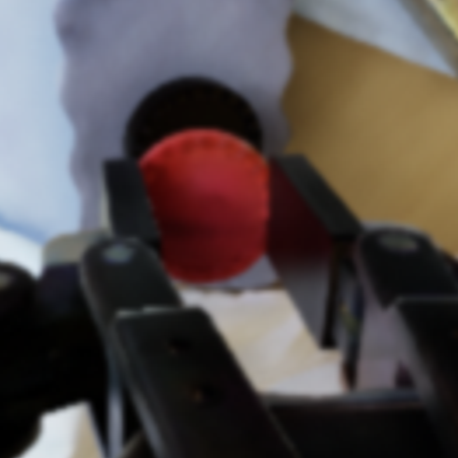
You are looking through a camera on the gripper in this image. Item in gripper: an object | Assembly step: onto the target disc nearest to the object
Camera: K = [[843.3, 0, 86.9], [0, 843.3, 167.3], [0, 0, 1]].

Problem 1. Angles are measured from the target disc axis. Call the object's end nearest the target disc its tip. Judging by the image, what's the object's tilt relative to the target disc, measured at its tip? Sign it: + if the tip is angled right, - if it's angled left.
8°
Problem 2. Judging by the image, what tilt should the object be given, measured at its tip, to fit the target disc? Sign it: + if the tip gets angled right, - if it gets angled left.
-8°
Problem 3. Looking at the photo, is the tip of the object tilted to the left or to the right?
To the right.
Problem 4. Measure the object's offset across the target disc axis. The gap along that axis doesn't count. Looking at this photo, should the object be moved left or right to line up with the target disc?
It should be moved right.
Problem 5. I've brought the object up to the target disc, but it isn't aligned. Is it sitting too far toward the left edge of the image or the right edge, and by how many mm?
The left edge, 5.7 mm
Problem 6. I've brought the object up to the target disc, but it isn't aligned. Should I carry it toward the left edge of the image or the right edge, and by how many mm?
The right edge, 5.7 mm
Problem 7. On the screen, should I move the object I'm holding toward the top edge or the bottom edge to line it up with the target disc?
top
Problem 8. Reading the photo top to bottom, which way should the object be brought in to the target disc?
Toward the top
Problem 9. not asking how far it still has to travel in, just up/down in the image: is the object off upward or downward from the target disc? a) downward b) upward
a
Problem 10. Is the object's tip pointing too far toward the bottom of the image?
Yes
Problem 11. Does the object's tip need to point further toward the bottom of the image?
No
